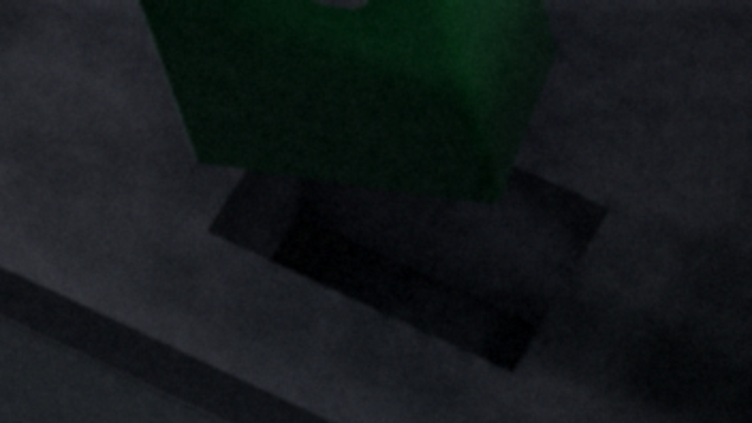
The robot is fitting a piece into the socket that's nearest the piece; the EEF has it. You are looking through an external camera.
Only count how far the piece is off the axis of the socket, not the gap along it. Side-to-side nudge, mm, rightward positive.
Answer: 4.2 mm
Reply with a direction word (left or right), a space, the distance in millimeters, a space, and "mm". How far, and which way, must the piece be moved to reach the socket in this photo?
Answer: right 4.2 mm
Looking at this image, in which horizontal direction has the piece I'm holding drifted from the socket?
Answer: To the left.
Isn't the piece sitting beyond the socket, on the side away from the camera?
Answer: Yes
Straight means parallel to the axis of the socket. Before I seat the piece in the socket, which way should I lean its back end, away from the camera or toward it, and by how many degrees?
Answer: Toward the camera, by 2.7 degrees.
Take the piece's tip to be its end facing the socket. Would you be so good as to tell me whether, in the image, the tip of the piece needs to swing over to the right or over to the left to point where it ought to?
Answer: It needs to swing 14.8° over to the left.
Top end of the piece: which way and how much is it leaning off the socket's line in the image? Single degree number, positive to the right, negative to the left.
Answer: -14.8°
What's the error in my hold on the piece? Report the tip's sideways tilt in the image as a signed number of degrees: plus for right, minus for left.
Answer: 14.8°
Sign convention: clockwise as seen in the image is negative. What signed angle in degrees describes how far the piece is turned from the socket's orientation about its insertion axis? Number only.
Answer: 8.7
